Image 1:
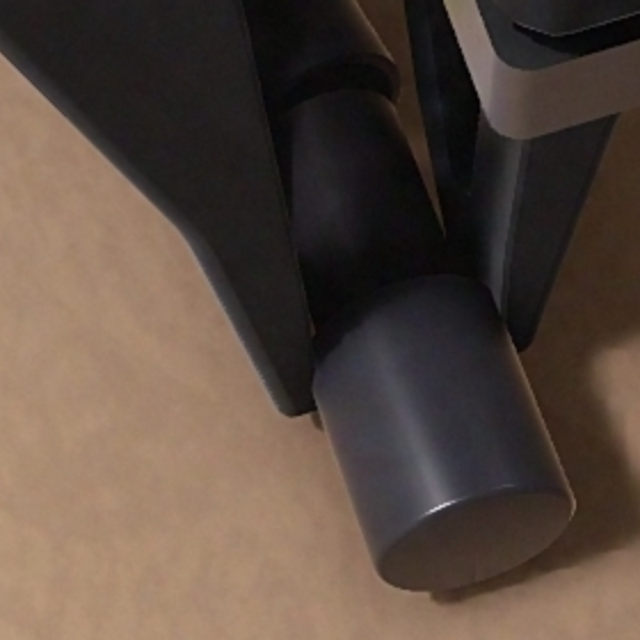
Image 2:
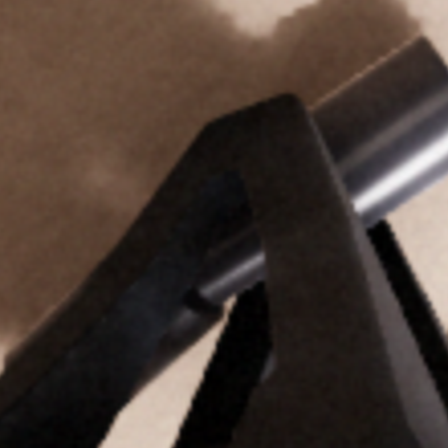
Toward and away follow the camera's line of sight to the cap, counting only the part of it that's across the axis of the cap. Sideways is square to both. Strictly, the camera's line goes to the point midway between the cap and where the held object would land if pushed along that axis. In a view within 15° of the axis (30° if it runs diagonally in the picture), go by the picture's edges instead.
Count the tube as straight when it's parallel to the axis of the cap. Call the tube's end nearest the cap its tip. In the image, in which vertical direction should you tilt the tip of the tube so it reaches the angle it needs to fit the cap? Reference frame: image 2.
Down

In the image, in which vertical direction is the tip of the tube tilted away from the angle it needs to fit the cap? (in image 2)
Up

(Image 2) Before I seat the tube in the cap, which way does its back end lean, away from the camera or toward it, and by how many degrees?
Away from the camera, by 4 degrees.

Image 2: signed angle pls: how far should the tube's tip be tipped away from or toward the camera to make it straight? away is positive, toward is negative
+4°
